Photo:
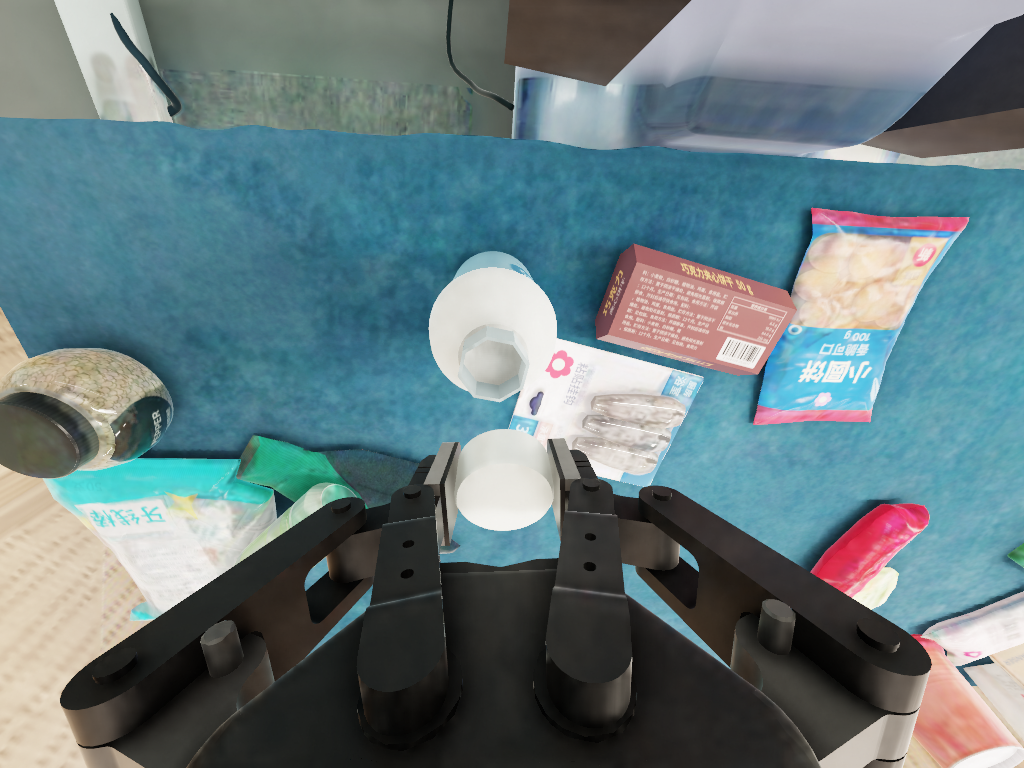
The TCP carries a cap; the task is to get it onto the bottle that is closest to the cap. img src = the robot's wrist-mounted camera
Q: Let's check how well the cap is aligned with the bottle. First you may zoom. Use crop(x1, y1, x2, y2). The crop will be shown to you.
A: crop(310, 310, 600, 600)
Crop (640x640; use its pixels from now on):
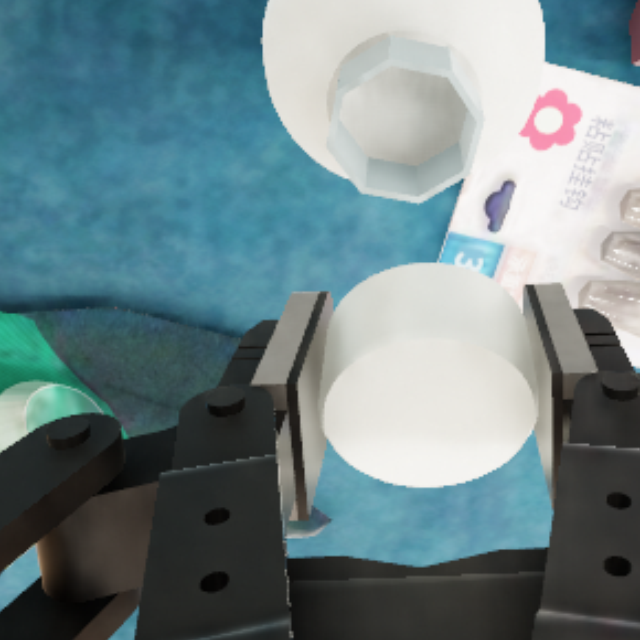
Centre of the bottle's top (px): (404, 134)
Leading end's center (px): (427, 342)
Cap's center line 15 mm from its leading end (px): (429, 406)
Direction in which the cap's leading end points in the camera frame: [-0.04, -0.51, 0.86]
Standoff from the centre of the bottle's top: 25 mm
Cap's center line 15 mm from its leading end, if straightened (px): (430, 400)
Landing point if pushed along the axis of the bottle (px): (424, 267)
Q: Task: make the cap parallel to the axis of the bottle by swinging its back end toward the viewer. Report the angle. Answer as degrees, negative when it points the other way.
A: 5
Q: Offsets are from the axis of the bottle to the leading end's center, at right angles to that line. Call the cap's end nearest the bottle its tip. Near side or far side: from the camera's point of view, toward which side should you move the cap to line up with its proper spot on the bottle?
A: Near side
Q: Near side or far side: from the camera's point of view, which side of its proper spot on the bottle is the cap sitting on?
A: Far side
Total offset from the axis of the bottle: 30 mm
